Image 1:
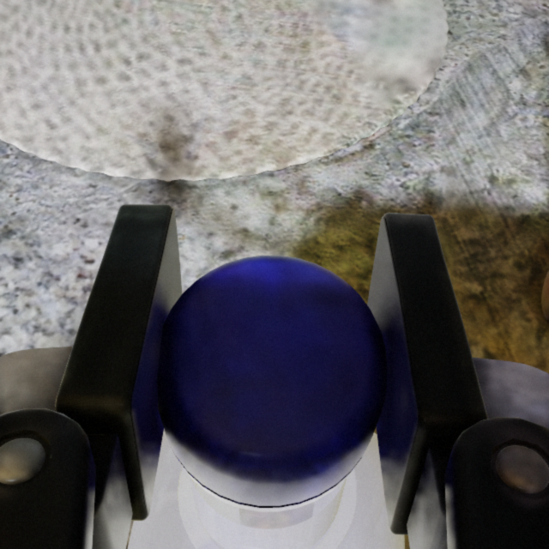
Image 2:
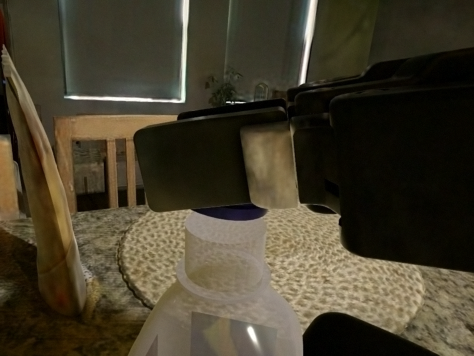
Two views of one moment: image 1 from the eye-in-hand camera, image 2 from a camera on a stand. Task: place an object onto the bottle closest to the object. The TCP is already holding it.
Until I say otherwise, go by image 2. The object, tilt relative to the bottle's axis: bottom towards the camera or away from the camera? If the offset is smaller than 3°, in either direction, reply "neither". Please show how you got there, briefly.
If it were straight, the object would be seen about 69° from end-on
It's seen about 68° from end-on
Its top leans 69 - 68 = 1° towards the camera, so its bottom points away from the camera
So: neither
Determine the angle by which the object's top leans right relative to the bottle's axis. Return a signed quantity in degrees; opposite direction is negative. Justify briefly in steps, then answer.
Bottom at [220, 197]
10 mm back along its center line: [227, 167]
If it were straight, that would be at [222, 166]
The difference has a component of 4.5 px right
At about 3.29 px/mm, that's 4.5 / 3.29 = 1.4 mm
Its top leans asin(1.4 / 10) = 8° that way, so its bottom points left
So: +8
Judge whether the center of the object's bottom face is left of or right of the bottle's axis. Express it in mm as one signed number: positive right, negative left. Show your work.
Bottom at [220, 197], bottle at [226, 223]
Gap along the axis ≈ 8.5 mm
Pushed straight on, it lands at [218, 222]
Its miss has a component of 7.8 px left
Scale that way ≈ 3.13 px/mm
Offset = 7.8 / 3.13 = 2.5 mm
So: -2.5
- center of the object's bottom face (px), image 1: [269, 403]
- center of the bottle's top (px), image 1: [268, 442]
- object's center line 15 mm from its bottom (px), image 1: [270, 365]
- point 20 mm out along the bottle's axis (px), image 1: [270, 381]
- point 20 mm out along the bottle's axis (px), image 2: [231, 162]
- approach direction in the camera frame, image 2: [-0.08, 0.95, 0.30]
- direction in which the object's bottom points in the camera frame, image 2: [-0.22, 0.92, 0.32]
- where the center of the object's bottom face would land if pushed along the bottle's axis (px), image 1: [268, 427]
